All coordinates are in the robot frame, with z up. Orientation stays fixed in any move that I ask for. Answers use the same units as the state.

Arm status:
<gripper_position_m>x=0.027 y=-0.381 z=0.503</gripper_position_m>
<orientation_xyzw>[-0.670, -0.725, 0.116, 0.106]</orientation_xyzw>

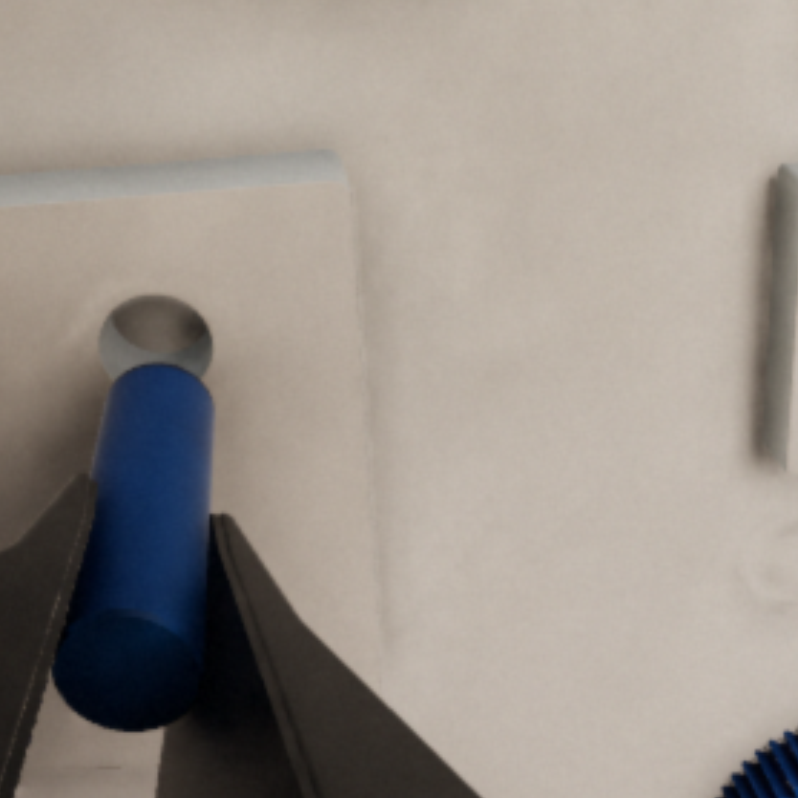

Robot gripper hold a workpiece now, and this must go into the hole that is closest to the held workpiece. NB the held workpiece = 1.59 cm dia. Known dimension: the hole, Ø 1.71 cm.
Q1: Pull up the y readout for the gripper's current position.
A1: -0.381 m

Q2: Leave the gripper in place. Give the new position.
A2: x=0.027 y=-0.381 z=0.503
